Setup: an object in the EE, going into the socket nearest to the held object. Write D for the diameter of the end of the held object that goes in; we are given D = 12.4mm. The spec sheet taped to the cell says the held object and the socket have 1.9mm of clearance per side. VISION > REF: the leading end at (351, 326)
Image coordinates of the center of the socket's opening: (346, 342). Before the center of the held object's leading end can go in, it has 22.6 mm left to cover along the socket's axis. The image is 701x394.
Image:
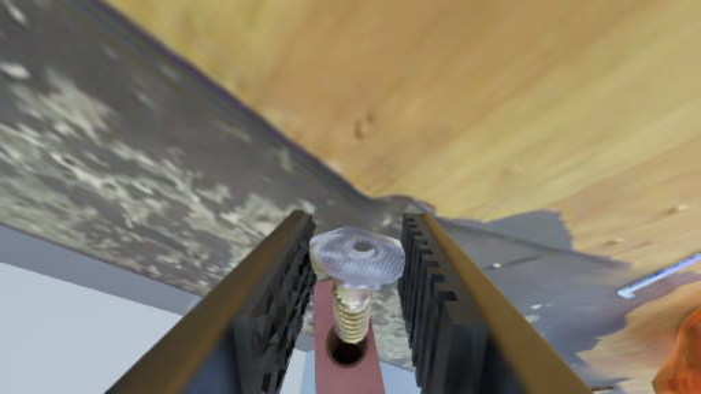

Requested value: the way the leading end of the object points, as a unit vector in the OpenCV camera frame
[0.00, 0.75, 0.66]

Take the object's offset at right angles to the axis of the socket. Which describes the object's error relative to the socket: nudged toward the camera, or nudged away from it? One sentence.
It's nudged toward the camera.

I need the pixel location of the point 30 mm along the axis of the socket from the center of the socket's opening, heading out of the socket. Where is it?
(345, 313)

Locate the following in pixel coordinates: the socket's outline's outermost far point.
(346, 323)
